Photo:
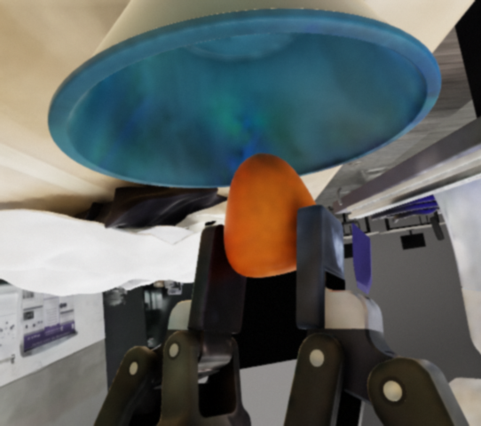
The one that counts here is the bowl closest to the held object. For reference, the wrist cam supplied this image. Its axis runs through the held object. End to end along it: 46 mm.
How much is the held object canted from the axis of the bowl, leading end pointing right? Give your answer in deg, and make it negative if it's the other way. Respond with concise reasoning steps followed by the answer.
Leading end at (259, 152)
30 mm back along its center line: (272, 230)
If it were straight, that would be at (270, 230)
The difference has a component of 2.0 px right
At about 2.7 px/mm, that's 2.0 / 2.7 = 0.7 mm
Its tail end leans asin(0.7 / 30) = 1° that way, so its leading end points left
Answer: -1
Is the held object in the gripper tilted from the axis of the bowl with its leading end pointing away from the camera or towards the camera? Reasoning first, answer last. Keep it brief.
If it were straight, the held object would be seen about 71° from end-on
It's seen about 75° from end-on
Its tail end leans 75 - 71 = 4° away from the camera, so its leading end points towards the camera
Answer: Towards
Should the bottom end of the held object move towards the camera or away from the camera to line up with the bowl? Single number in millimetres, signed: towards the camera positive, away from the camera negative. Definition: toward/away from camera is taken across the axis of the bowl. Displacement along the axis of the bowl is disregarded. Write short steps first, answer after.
Leading end at (259, 152), bowl at (256, 144)
Gap along the axis ≈ 0.5 mm
Pushed straight in, it lands at (259, 151)
Its miss has a component of 7.7 px away from the camera
Scale that way ≈ 0.94 px/mm
Offset = 7.7 / 0.94 = 8.2 mm
Answer: 8.2
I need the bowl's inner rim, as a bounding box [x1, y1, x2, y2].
[70, 34, 425, 185]
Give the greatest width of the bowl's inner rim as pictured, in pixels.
358 px
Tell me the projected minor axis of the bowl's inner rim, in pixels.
145 px
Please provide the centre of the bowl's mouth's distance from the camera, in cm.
11.9 cm
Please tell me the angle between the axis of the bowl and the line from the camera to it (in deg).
70 deg
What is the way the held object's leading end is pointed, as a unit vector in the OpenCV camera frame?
[-0.17, -0.98, 0.07]
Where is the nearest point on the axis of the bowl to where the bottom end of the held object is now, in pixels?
(256, 145)
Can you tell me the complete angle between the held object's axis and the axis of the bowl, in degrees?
4 deg
